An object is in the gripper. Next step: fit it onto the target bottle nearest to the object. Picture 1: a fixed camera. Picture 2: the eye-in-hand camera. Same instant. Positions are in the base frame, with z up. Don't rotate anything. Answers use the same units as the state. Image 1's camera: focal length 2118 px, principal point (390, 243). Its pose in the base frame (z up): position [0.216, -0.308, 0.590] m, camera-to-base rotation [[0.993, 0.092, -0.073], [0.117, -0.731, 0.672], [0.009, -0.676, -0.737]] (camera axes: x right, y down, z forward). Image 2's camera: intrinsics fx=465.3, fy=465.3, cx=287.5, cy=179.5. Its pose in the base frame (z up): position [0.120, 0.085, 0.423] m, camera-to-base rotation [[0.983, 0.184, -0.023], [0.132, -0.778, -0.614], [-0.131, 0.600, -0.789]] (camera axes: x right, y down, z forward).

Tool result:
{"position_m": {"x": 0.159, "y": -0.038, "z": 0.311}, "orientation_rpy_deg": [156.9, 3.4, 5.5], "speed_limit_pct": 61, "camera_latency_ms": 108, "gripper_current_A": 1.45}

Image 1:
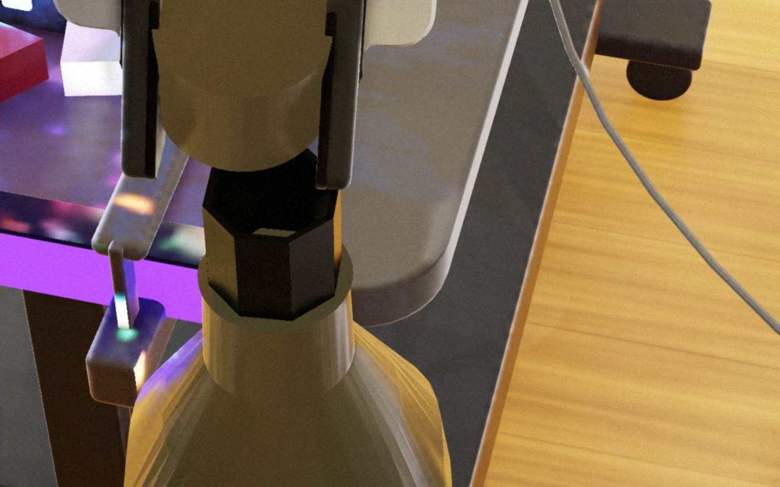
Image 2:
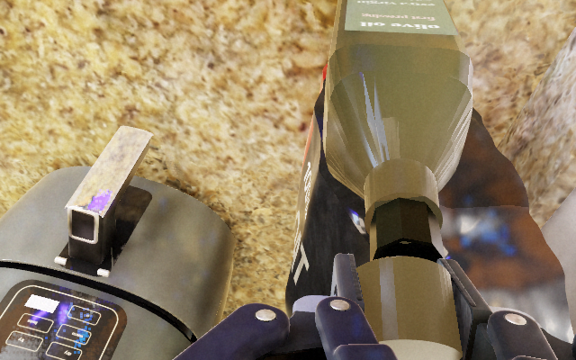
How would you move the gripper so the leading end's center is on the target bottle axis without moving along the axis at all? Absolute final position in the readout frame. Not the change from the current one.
{"x": 0.165, "y": -0.046, "z": 0.311}
